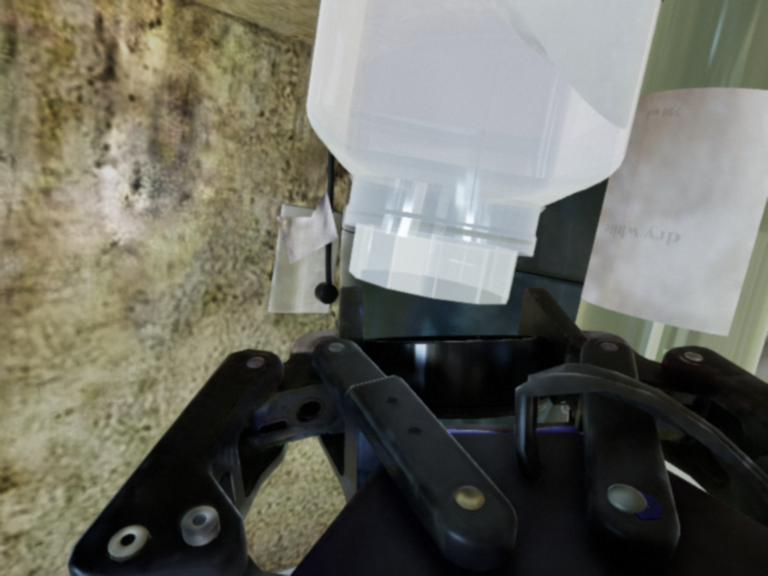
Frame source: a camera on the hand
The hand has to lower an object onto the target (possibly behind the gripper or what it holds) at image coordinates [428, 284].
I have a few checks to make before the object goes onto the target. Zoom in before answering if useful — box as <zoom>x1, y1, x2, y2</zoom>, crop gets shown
<zoom>290, 160, 640, 510</zoom>
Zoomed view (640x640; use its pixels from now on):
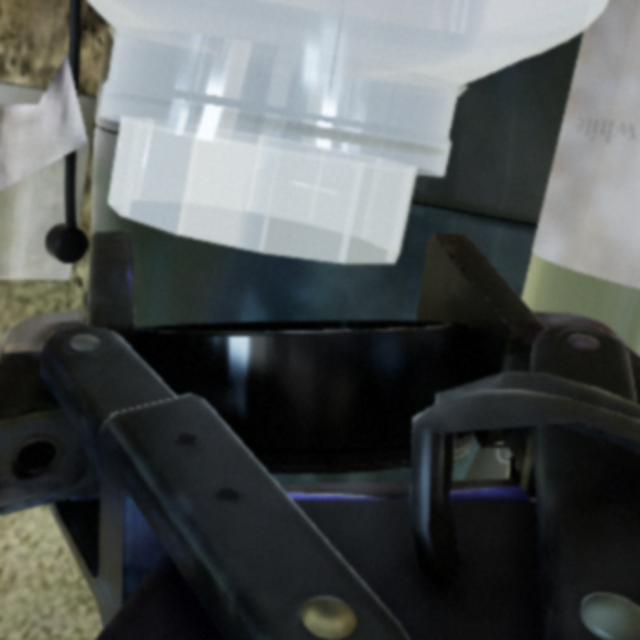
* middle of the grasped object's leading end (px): [294, 325]
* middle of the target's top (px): [253, 228]
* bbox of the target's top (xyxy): [110, 198, 401, 264]
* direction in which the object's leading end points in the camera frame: [-0.02, -1.00, 0.07]
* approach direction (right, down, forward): [0.17, -0.97, -0.15]
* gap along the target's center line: 14.7 mm
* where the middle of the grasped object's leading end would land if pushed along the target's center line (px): [311, 239]

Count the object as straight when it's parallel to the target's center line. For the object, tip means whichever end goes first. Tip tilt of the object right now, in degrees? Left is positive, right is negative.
+12°

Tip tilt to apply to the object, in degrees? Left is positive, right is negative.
-12°

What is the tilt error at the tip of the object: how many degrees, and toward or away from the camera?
11° away from the camera

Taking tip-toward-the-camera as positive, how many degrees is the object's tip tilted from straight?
-11 degrees

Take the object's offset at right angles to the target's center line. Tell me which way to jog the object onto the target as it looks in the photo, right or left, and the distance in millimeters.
Left, 9.7 millimeters

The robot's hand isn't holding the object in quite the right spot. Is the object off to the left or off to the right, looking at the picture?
It's off to the right.

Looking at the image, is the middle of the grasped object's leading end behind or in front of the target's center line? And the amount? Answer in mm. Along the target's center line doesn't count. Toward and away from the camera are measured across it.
Can't tell exactly from this view: probably between 6.0 mm in front and 4.0 mm behind. A closer look or another angle would help.
